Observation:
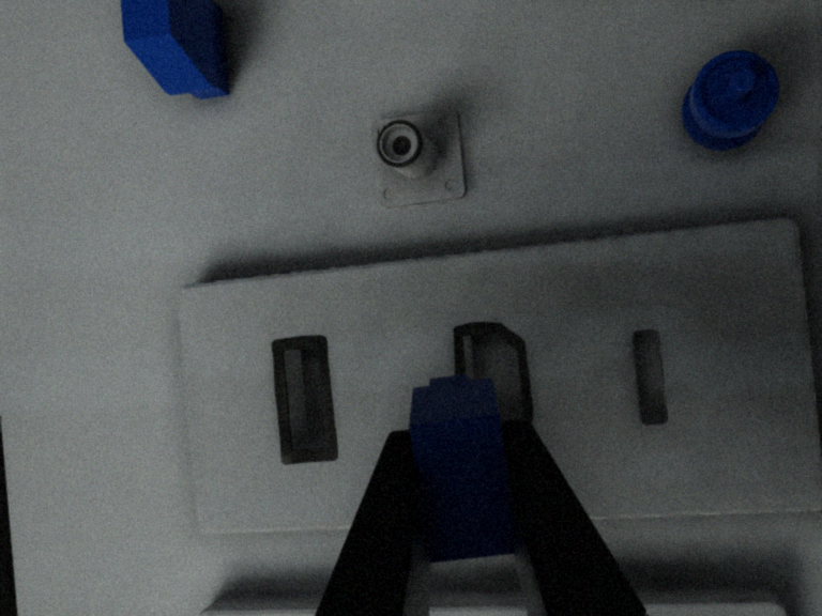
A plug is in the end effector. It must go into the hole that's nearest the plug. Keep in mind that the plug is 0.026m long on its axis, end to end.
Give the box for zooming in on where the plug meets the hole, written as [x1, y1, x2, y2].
[290, 310, 560, 580]
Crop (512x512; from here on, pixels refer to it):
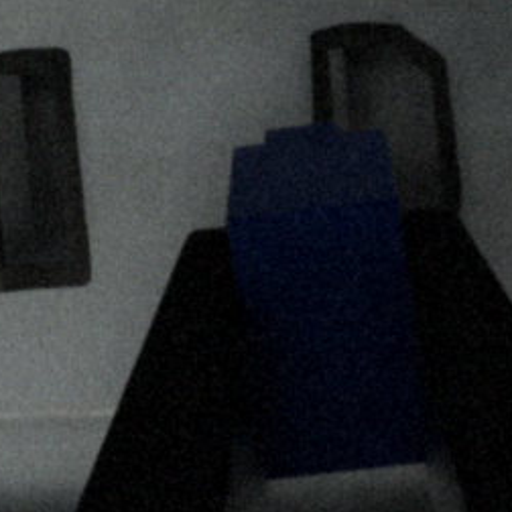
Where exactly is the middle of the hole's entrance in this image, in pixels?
(382, 139)
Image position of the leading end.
(323, 212)
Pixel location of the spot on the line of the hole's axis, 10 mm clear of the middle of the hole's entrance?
(368, 149)
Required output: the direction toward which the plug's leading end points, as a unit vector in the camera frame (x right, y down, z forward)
[0.04, -0.23, 0.97]
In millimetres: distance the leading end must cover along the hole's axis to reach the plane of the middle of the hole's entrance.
Can't tell exactly from nearly end-on: probably 10 to 26 mm. A side view would settle it.
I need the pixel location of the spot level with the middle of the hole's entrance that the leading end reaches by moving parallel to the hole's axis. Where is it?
(345, 193)
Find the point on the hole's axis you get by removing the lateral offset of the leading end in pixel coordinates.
(364, 153)
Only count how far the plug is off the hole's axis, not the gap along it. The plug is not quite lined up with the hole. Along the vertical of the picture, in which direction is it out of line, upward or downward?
Downward
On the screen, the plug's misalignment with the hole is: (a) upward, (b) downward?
(b) downward
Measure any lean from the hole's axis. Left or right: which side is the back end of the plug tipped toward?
Right
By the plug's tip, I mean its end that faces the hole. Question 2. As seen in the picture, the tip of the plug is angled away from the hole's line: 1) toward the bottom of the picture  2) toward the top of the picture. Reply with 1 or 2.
2
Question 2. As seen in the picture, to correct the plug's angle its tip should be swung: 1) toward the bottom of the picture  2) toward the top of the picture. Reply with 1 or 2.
1
